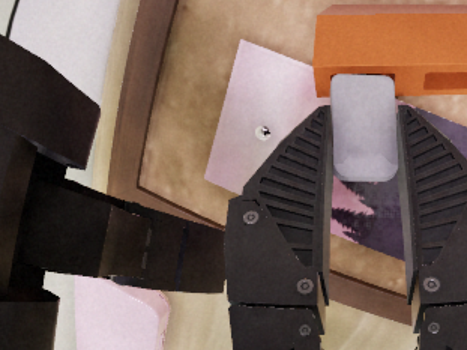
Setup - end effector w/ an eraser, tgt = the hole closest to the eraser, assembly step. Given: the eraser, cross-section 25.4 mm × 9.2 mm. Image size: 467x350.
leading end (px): (361, 80)
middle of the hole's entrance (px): (363, 82)
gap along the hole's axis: 4.1 mm
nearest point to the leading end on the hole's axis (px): (363, 89)
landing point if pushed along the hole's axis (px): (361, 72)
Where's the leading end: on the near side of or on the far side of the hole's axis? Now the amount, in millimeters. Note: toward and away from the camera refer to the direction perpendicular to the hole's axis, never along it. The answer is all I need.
near side, 6.1 mm
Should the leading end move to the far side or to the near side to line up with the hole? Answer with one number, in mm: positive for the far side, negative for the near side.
6.1
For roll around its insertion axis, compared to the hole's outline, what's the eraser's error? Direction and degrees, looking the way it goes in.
Clockwise 8°
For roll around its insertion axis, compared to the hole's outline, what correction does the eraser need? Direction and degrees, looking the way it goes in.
Counterclockwise 8°
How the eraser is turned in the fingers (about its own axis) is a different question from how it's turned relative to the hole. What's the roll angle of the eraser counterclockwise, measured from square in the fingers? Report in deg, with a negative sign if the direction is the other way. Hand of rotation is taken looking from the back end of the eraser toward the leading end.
-8
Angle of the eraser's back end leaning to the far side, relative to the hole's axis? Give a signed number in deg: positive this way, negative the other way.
8
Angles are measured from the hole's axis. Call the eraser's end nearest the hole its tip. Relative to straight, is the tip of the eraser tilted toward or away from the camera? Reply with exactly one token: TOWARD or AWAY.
TOWARD
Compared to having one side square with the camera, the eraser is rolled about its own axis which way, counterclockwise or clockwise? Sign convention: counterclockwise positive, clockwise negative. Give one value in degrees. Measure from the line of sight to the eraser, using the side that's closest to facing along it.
-9
